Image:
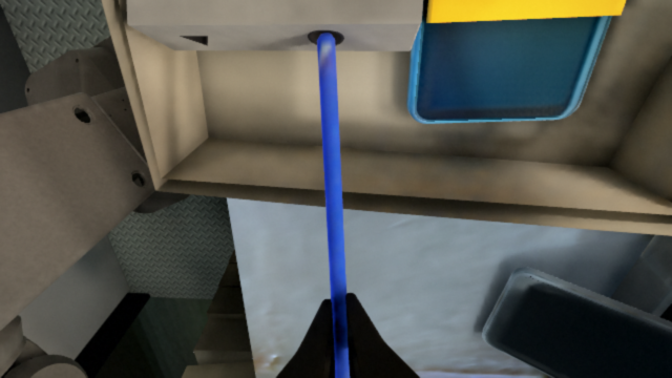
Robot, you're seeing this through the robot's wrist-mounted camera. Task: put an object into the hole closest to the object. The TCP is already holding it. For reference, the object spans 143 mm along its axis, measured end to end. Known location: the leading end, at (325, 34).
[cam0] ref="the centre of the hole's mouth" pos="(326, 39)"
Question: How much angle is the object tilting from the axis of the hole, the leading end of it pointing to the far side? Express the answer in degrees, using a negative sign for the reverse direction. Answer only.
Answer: -1
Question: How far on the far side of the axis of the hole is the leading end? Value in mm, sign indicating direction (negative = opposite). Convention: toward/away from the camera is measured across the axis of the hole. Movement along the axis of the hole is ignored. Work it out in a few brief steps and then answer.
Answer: Leading end at (325, 34), hole at (326, 39)
Gap along the axis ≈ 0.1 mm
Pushed straight in, it lands at (325, 34)
Its miss has a component of 5.1 px to the near side
Scale that way ≈ 1.23 px/mm
Offset = 5.1 / 1.23 = 4.1 mm
=> -4.1
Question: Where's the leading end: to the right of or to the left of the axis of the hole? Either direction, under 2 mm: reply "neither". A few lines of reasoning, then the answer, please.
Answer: Leading end at (325, 34), hole at (326, 39)
Gap along the axis ≈ 0.1 mm
Pushed straight in, it lands at (325, 34)
Its miss has a component of 0.9 px left
Scale that way ≈ 3.1 px/mm
Offset = 0.9 / 3.1 = 0.3 mm
=> neither
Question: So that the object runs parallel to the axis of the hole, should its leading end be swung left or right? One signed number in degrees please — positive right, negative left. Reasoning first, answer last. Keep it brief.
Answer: Leading end at (325, 34)
50 mm back along its center line: (333, 190)
If it were straight, that would be at (320, 191)
The difference has a component of 13.7 px right
At about 2.97 px/mm, that's 13.7 / 2.97 = 4.6 mm
Its tail end leans asin(4.6 / 50) = 5° that way, so its leading end points left
=> 5
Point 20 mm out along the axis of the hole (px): (324, 101)
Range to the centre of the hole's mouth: 11.0 cm
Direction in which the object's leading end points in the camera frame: [-0.05, -0.99, -0.14]
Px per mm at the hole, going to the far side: 1.2
